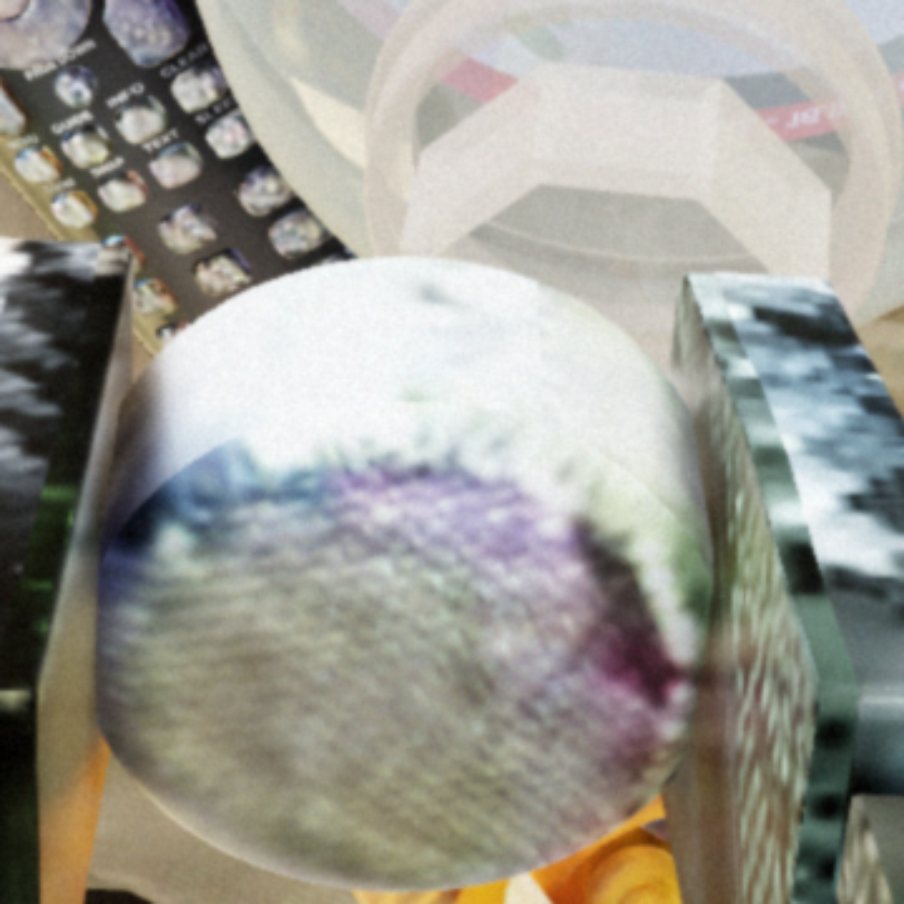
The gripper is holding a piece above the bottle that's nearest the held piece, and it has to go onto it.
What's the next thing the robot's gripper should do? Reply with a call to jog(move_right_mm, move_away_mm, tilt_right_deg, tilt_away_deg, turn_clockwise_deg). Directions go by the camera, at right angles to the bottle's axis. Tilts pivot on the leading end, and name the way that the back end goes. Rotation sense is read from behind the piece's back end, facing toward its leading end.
jog(7.7, -0.5, -7, 9, 0)
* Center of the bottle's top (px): (606, 337)
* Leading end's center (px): (405, 519)
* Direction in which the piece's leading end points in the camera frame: [-0.04, -0.59, 0.81]
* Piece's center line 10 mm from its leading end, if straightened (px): (368, 692)
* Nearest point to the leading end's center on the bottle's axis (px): (579, 541)
